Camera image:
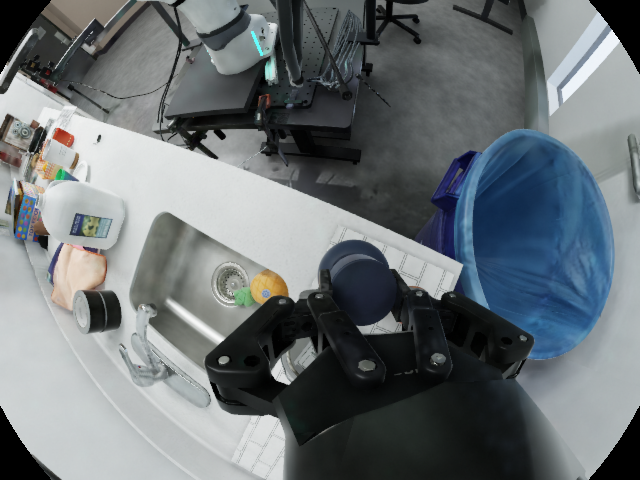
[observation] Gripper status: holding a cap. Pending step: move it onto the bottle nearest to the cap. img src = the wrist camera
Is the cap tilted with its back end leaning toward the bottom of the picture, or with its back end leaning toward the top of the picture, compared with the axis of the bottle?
down
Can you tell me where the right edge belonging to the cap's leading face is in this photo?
(386, 282)
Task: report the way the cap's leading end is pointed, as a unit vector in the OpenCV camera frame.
[-0.01, -0.05, 1.00]
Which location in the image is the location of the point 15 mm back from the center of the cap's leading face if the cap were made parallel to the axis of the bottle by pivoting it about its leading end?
(357, 284)
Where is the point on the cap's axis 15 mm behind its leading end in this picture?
(360, 288)
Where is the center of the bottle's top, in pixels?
(352, 276)
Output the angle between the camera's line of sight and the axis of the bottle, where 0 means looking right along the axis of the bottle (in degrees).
2
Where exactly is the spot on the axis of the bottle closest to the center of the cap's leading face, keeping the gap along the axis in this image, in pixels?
(351, 276)
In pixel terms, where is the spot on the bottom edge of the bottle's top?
(352, 299)
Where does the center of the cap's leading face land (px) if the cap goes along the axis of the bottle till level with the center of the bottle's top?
(357, 282)
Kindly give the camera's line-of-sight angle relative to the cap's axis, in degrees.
16
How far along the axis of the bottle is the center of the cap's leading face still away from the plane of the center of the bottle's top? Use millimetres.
Unclear from nearly end-on: about 17 to 38 mm. A look from the side would help.
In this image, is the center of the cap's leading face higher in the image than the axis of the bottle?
no
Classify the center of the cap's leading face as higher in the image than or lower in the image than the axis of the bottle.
lower
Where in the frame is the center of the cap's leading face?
(357, 283)
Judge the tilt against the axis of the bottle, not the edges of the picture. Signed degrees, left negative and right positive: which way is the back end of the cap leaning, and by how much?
+9°
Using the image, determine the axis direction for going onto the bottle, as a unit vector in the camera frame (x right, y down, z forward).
[0.16, 0.13, 0.98]
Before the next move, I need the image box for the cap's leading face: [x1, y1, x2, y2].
[327, 253, 386, 311]
